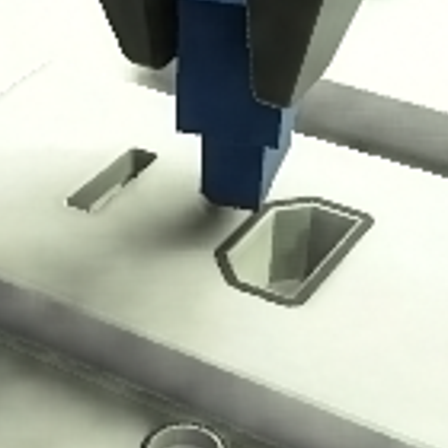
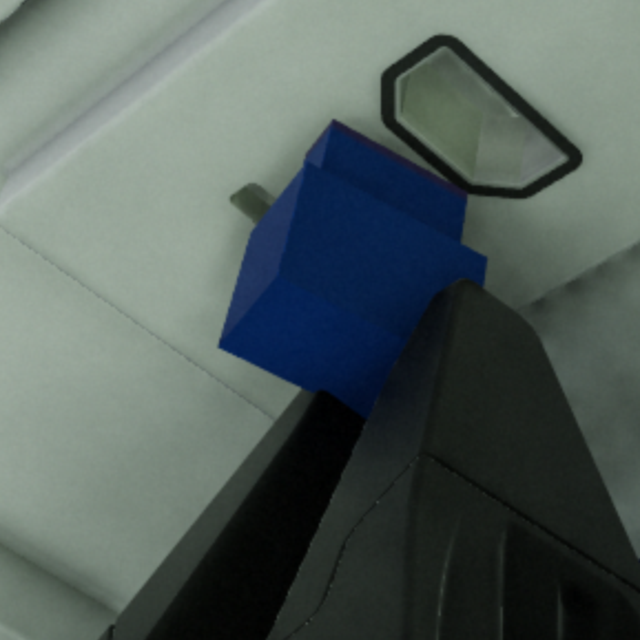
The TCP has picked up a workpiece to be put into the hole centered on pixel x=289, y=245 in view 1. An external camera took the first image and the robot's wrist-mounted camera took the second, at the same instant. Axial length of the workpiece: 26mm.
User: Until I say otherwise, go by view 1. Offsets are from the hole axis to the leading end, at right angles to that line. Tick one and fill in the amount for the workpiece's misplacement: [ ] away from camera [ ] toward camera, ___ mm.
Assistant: Away from camera, 7.4 mm
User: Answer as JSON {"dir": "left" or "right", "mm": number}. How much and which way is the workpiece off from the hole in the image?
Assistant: {"dir": "left", "mm": 6.2}
